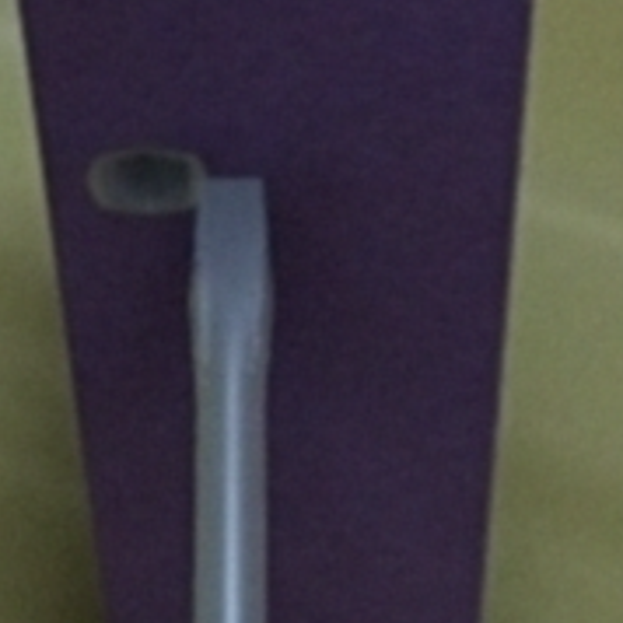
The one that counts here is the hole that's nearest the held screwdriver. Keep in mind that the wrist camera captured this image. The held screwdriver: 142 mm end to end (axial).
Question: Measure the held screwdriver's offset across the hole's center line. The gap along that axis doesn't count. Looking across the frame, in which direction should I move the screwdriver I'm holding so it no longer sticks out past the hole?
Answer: To the left.

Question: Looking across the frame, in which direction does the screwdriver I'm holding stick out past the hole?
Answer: To the right.

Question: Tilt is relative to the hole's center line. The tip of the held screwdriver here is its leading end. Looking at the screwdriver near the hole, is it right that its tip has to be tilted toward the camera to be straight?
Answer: No

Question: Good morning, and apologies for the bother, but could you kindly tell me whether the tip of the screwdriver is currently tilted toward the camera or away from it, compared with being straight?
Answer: Toward

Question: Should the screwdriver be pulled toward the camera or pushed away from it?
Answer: pushed

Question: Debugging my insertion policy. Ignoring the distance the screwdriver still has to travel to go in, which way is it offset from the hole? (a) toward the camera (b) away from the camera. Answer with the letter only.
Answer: a

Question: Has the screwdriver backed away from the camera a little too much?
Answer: No
